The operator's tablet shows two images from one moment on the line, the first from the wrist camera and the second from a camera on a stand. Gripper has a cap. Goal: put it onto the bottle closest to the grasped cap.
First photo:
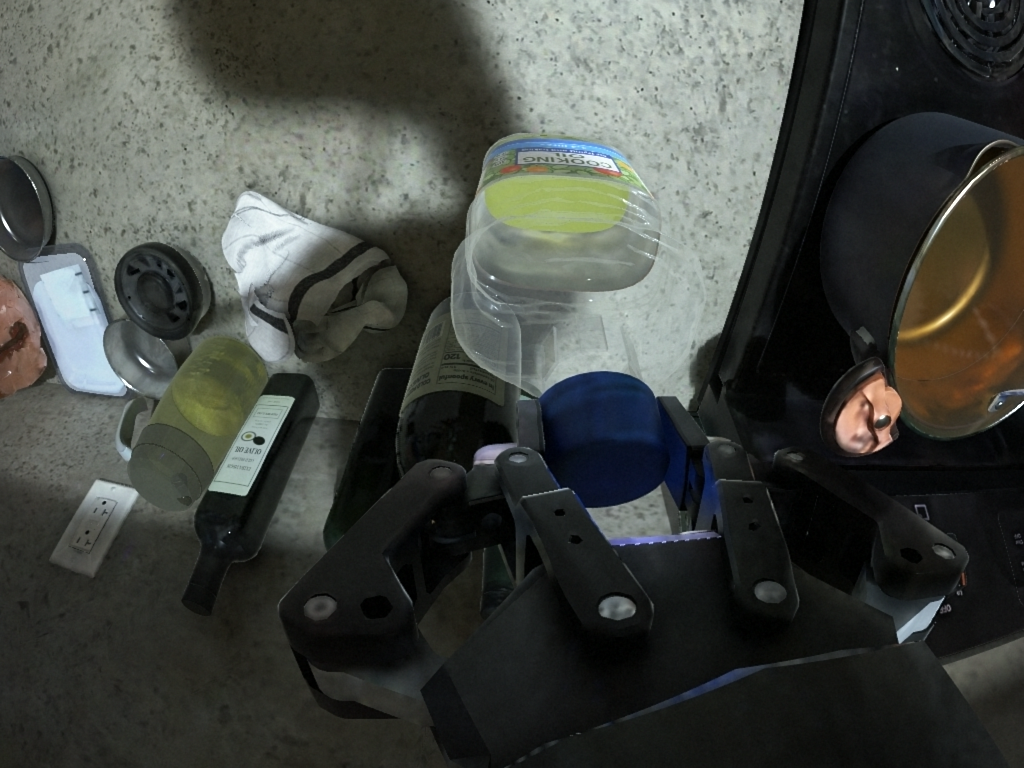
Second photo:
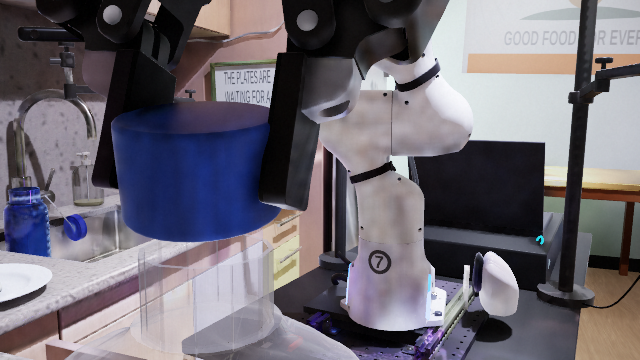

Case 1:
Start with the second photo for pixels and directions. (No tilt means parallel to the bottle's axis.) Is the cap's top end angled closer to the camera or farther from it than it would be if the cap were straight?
It's angled closer to the camera.
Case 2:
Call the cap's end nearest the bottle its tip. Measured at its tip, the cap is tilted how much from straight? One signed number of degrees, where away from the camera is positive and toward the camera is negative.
+11°
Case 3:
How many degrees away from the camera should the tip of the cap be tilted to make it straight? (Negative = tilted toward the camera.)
-11°
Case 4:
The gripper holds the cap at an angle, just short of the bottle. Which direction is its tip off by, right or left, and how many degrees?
Right, 3 degrees
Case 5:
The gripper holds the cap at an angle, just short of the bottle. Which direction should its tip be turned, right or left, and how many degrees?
Left, 3 degrees
